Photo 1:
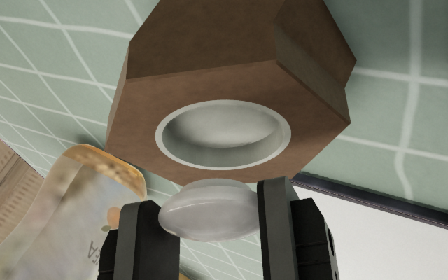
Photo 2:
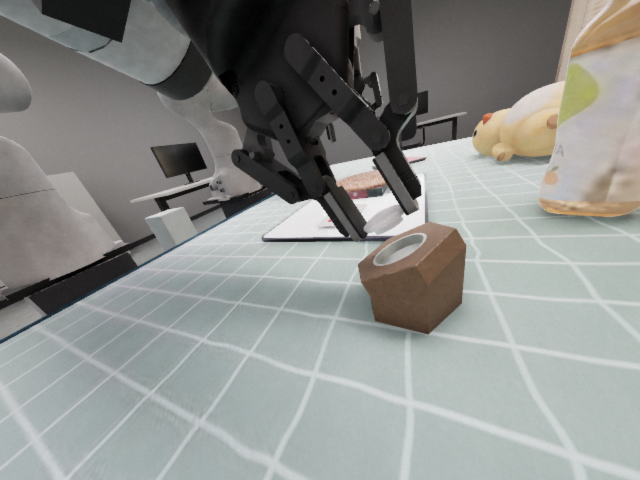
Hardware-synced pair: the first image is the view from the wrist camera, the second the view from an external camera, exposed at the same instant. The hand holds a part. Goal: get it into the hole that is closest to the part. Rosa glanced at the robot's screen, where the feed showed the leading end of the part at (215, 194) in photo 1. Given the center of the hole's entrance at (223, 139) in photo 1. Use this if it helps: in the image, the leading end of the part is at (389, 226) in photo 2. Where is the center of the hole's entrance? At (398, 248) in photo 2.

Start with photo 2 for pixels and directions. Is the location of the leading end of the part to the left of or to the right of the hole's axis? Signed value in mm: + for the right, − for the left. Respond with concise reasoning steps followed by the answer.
Leading end at (389, 226), hole at (398, 248)
Gap along the axis ≈ 15.9 mm
Pushed straight in, it lands at (402, 246)
Its miss has a component of 4.6 px to the right
Scale that way ≈ 1.59 px/mm
Offset = 4.6 / 1.59 = 2.9 mm
=> 2.9
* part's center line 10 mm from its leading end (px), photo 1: (216, 230)
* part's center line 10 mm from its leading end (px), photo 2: (381, 213)
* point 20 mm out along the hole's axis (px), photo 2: (381, 223)
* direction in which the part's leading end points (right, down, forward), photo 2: [0.56, 0.83, 0.08]
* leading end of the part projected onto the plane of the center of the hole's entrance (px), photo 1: (214, 142)
